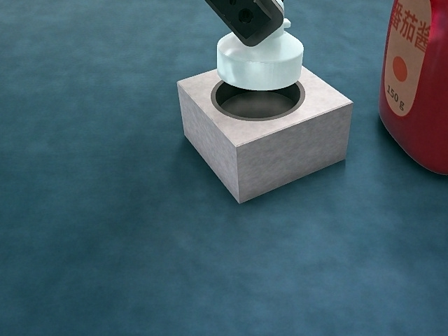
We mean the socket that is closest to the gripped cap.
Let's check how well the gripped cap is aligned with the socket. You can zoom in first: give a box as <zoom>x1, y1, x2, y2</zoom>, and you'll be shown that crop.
<zoom>190, 0, 340, 150</zoom>
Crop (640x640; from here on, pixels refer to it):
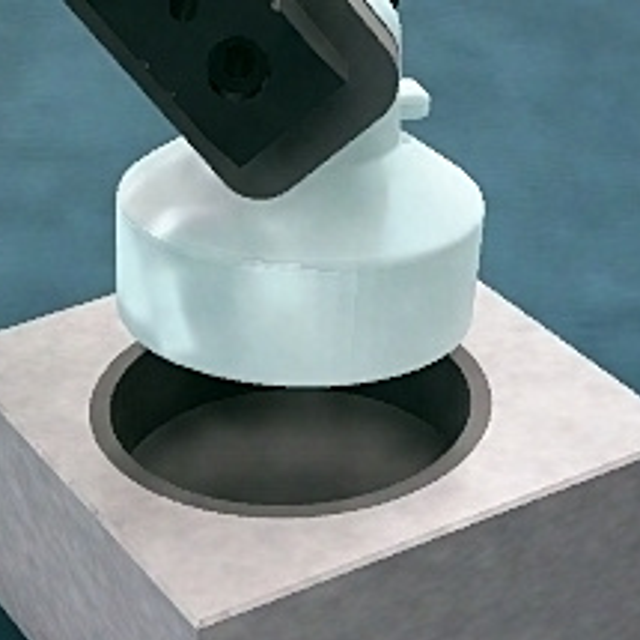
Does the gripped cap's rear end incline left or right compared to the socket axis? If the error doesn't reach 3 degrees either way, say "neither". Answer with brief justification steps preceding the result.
Lower end at (293, 308)
10 mm back along its center line: (298, 227)
If it were straight, that would be at (292, 231)
The difference has a component of 5.8 px right
At about 8.7 px/mm, that's 5.8 / 8.7 = 0.7 mm
Its rear end leans asin(0.7 / 10) = 4° that way, so its lower end points left
Answer: Right
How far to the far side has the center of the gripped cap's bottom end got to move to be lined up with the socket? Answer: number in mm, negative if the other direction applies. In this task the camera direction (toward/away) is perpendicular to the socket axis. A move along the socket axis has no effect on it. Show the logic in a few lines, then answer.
Lower end at (293, 308), socket at (289, 399)
Gap along the axis ≈ 11.2 mm
Pushed straight in, it lands at (295, 389)
Its miss has a component of 9.9 px to the far side
Scale that way ≈ 4.49 px/mm
Offset = 9.9 / 4.49 = 2.2 mm
Answer: -2.2
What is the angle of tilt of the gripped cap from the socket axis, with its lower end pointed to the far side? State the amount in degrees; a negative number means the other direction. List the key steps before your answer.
Lower end at (293, 308)
10 mm back along its center line: (298, 227)
If it were straight, that would be at (292, 231)
The difference has a component of 4.2 px to the far side
At about 4.2 px/mm, that's 4.2 / 4.2 = 1.0 mm
Its rear end leans asin(1.0 / 10) = 6° that way, so its lower end points to the near side
Answer: -6
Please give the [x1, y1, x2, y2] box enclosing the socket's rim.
[109, 308, 469, 505]
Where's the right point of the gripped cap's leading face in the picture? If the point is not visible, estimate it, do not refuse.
(471, 313)
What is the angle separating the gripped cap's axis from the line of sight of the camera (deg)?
66
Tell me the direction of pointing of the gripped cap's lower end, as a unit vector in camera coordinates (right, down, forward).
[-0.01, 0.81, 0.58]
